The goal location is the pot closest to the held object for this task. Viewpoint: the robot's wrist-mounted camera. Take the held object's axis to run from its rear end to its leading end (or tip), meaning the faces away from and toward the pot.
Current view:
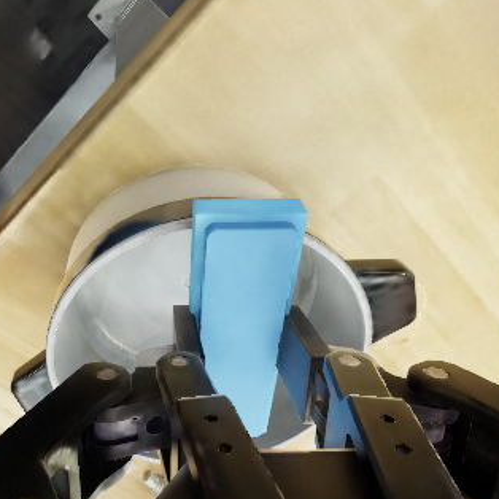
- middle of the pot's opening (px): (208, 364)
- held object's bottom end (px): (232, 322)
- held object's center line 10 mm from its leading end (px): (236, 342)
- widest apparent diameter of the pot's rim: 313 px
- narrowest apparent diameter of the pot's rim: 234 px
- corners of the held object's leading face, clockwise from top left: (193, 199), (300, 198), (261, 413), (183, 413)
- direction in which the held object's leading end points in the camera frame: [0.02, -0.56, 0.83]
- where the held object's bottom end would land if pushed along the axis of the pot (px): (229, 314)
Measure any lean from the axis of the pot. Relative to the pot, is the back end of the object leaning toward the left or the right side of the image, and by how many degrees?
Toward the left side, 4 degrees
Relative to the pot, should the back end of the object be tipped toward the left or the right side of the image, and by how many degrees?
Toward the right side, 4 degrees
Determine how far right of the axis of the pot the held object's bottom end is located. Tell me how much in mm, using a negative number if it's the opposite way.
12.4
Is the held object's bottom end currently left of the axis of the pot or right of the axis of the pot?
right
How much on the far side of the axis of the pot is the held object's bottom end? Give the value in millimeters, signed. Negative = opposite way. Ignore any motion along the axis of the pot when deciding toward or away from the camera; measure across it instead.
-21.0
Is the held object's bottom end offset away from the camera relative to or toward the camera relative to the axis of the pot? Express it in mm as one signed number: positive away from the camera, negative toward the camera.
-21.0
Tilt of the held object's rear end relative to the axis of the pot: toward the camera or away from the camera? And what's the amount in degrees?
1 degree away
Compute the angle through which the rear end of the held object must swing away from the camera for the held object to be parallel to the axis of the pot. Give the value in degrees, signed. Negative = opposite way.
-1
